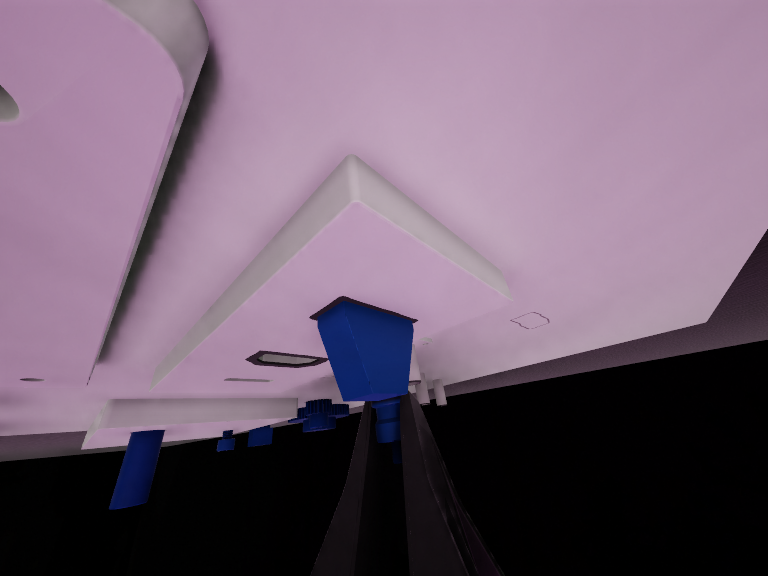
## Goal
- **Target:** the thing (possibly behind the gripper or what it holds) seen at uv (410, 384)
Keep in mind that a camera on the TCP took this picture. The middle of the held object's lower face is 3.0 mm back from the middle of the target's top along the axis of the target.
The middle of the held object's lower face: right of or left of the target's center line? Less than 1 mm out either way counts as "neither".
Left
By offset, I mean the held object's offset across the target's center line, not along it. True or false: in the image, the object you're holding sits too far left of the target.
True
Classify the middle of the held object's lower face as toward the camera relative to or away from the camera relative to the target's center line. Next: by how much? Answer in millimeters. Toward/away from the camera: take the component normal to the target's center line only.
Hard to tell from this view: probably between 5.0 mm toward and 6.0 mm away. I'd look again from closer, or from another side.
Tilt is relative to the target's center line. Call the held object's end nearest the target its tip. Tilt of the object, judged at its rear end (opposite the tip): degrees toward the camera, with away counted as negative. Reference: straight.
-4°
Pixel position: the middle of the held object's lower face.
[388, 395]
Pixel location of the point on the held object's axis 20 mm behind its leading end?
[397, 457]
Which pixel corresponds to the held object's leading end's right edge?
[406, 392]
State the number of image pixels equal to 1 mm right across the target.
2.6
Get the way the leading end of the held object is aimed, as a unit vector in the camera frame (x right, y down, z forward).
[-0.15, -0.89, 0.43]
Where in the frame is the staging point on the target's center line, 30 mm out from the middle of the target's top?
[426, 478]
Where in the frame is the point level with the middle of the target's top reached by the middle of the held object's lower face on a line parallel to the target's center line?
[387, 387]
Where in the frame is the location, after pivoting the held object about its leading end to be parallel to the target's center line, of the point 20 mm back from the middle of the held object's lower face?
[396, 457]
